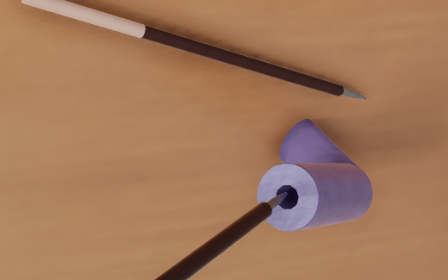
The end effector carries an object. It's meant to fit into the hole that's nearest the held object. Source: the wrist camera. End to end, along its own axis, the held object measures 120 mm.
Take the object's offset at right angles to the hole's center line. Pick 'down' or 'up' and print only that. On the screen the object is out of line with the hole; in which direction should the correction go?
down
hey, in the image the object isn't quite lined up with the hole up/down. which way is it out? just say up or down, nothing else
up
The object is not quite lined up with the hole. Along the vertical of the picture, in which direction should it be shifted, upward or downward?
Downward
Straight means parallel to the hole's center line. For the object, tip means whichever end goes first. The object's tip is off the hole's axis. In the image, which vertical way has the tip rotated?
Up
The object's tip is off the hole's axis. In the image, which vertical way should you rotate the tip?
Down
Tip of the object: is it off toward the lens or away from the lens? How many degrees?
Toward the lens, 5°
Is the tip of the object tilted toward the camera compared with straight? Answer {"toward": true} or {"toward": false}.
{"toward": true}
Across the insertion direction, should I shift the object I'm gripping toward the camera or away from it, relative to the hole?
I should shift it away from the camera.
